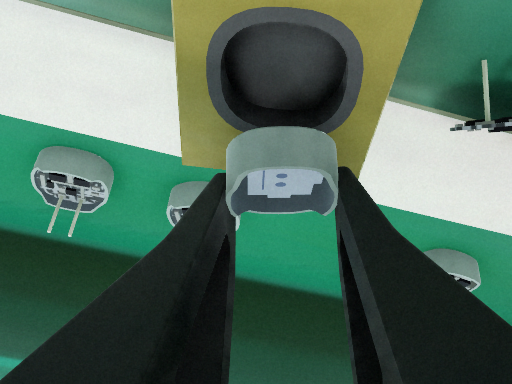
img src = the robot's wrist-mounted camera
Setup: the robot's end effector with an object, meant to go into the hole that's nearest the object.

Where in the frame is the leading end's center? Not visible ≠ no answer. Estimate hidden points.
(280, 154)
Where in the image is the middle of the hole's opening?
(283, 81)
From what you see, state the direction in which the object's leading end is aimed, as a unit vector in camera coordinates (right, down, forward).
[-0.01, -0.93, 0.37]
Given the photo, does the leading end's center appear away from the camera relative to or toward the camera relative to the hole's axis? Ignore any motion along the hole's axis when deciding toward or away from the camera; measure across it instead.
away
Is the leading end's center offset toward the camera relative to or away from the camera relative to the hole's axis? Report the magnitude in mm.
away, 11.3 mm
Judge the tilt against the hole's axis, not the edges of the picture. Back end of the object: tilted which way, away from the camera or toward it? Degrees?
Away from the camera, 14°
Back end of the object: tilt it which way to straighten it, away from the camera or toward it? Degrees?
Toward the camera, 14°
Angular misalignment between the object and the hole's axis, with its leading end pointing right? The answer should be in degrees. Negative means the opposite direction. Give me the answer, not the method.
-6
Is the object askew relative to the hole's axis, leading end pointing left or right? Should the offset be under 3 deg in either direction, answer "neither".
left
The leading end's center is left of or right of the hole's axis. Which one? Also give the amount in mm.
right, 0.8 mm
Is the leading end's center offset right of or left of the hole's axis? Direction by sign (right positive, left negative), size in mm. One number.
0.8
